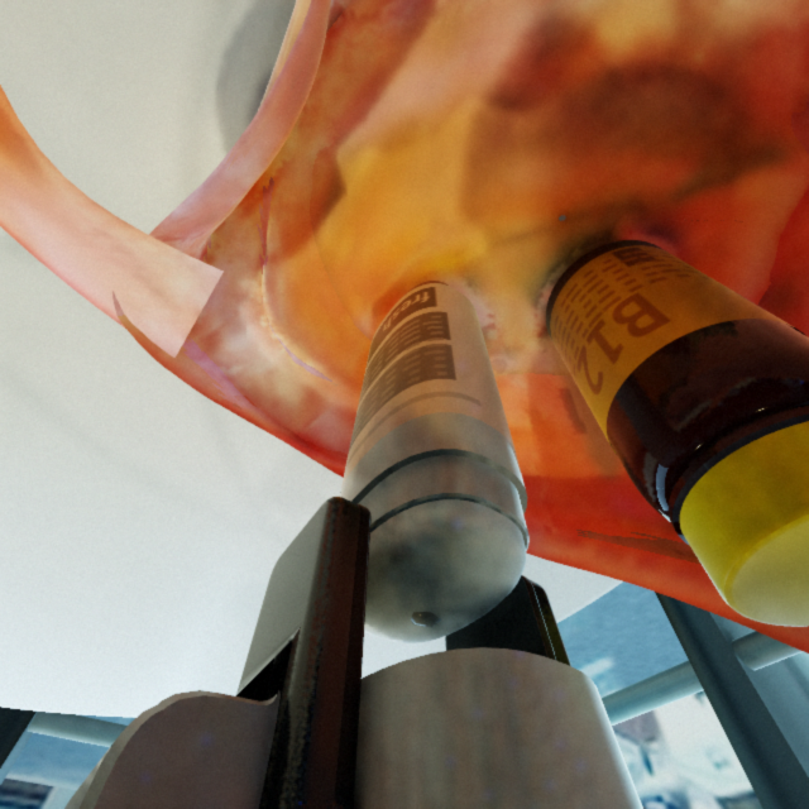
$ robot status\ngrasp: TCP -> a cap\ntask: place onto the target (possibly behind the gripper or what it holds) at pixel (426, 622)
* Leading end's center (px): (427, 737)
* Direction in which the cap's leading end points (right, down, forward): [-0.04, -0.55, 0.84]
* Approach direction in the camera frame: [0.02, -0.58, 0.81]
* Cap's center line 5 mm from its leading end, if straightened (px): (428, 791)
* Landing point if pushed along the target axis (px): (424, 605)
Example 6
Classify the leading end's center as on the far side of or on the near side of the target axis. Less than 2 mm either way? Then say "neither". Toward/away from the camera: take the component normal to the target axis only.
Near side
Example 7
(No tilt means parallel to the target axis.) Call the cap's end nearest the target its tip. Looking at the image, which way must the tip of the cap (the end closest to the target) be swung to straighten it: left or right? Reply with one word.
right
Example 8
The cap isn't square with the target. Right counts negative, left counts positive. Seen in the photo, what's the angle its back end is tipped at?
-4°
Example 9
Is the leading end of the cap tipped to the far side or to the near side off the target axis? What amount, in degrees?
2° to the far side
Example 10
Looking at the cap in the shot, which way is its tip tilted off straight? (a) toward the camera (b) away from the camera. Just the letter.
b
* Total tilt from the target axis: 4°
